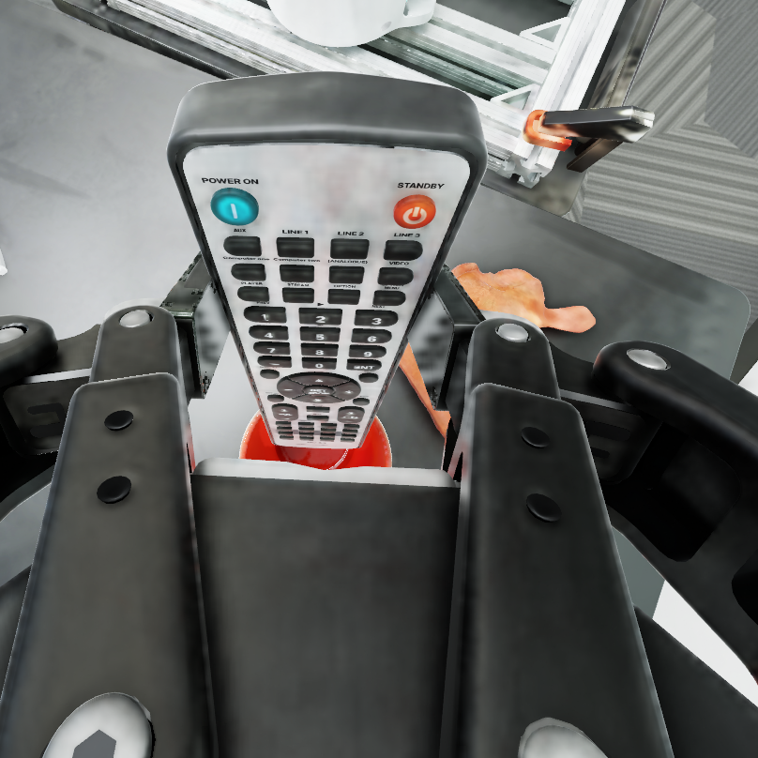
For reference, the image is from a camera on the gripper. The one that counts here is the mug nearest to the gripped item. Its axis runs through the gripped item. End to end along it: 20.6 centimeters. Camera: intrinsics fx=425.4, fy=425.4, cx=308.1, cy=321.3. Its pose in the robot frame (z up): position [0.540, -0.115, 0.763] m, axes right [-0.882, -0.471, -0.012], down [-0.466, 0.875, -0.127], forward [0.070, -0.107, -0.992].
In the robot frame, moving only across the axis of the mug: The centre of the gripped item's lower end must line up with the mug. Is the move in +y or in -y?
+y
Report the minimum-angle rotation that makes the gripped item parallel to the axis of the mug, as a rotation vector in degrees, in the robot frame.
[-19, -10, 0]
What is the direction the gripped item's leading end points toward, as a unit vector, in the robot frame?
[-0.17, 0.32, -0.93]
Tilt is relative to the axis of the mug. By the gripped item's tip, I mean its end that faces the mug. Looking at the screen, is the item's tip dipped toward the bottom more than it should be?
Yes
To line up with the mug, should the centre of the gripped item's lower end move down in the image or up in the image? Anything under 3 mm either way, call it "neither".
down
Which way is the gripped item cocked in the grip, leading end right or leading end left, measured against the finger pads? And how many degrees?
2 degrees right
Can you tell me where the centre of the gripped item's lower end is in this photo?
[317, 432]
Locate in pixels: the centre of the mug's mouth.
[315, 461]
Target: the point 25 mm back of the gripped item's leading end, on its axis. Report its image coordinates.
[317, 420]
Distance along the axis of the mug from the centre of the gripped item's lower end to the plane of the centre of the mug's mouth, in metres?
Unclear when looking along the axis: about 0.000 to 0.024 m. A side view would help.
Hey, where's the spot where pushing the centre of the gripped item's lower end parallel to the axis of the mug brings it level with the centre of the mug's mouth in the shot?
[316, 430]
